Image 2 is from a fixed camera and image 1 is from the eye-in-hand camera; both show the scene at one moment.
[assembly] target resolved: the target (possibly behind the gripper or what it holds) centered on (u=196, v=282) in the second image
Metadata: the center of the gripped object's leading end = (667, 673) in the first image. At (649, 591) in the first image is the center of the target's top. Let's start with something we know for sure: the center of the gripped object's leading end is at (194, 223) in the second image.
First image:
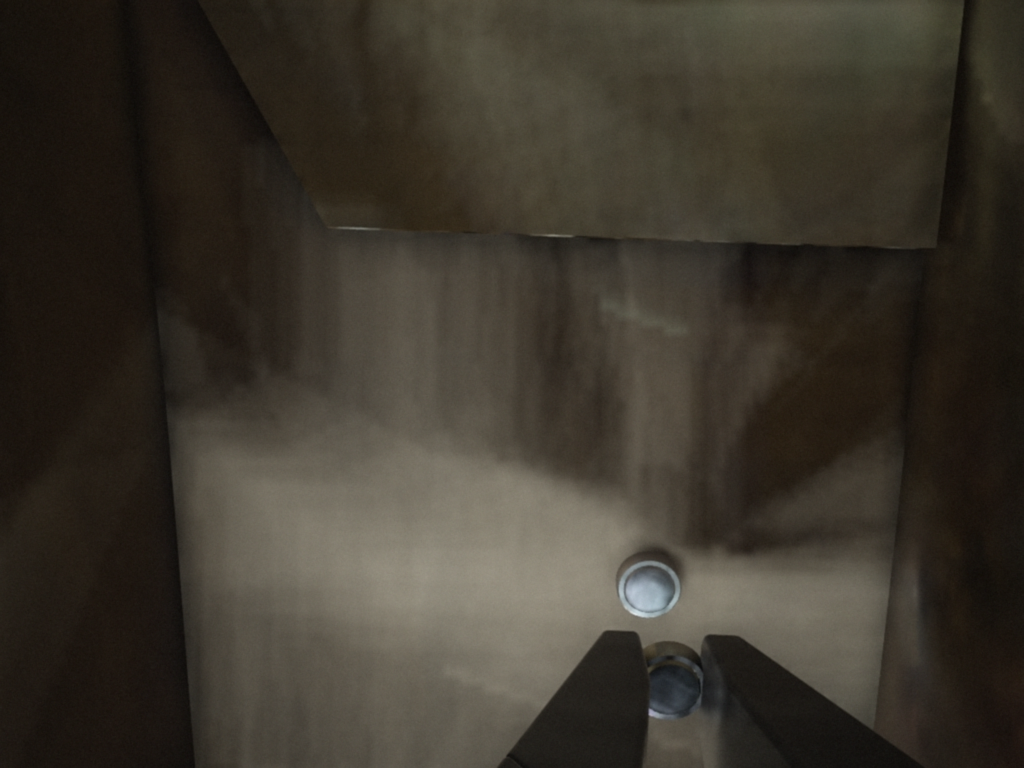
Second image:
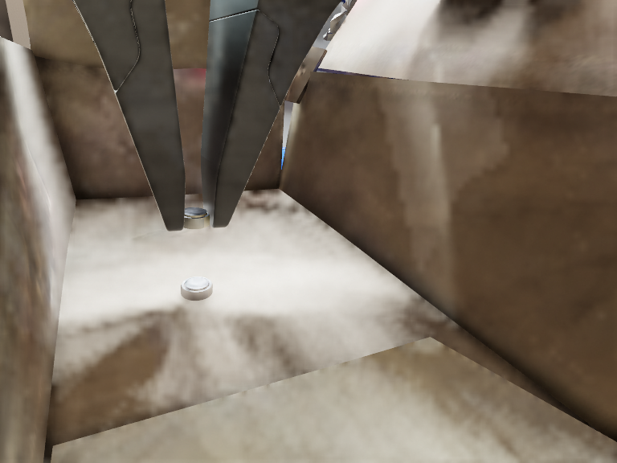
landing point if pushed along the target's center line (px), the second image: (194, 278)
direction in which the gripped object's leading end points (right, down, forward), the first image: [0.06, -0.24, 0.97]
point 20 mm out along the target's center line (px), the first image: (667, 671)
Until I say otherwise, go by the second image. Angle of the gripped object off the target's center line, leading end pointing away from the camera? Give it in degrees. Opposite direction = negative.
-1
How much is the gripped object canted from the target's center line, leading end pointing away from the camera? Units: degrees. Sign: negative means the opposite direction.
-1
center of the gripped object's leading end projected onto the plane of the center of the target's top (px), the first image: (651, 604)
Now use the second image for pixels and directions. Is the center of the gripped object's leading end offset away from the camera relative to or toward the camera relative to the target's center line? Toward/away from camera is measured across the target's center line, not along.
away
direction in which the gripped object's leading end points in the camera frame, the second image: [-0.13, 0.92, 0.38]
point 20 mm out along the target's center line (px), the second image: (196, 216)
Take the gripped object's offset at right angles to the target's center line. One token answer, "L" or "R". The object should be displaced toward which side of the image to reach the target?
R
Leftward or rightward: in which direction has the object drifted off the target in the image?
Leftward
